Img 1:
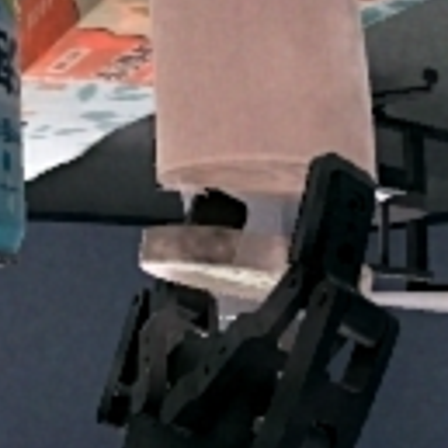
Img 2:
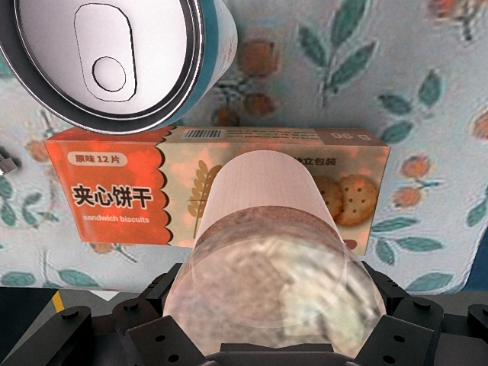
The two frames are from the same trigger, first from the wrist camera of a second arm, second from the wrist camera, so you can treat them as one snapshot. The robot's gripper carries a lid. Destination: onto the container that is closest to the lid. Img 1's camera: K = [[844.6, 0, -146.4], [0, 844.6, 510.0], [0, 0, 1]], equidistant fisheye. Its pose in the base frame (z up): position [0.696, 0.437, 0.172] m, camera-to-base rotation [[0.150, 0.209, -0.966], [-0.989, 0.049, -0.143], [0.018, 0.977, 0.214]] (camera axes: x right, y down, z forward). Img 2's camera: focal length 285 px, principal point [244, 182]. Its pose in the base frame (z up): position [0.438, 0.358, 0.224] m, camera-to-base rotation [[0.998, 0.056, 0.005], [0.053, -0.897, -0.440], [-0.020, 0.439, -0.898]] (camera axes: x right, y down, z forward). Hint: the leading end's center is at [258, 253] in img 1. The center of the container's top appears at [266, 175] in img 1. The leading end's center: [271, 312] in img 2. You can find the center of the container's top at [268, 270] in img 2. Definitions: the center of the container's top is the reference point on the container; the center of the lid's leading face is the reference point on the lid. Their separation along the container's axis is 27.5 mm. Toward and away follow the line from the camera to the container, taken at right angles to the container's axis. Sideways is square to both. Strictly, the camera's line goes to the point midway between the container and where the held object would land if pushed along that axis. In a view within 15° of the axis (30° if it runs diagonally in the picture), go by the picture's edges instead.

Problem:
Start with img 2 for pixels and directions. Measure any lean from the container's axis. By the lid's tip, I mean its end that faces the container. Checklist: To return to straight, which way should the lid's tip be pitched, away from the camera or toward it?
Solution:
The tip should be pitched 9° toward the camera.

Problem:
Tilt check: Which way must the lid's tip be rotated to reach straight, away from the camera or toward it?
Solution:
The tip must be rotated 9° toward the camera.

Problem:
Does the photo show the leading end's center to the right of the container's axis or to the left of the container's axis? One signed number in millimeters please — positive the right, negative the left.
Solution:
-0.3

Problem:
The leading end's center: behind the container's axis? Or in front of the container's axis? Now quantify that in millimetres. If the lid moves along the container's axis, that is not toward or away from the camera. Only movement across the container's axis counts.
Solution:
in front, 4.1 mm
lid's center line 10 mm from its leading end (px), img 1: [254, 282]
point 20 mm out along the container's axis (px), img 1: [268, 232]
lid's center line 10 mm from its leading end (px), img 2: [272, 332]
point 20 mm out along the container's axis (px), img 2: [271, 304]
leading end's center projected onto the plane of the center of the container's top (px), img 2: [267, 264]
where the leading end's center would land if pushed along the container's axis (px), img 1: [256, 174]
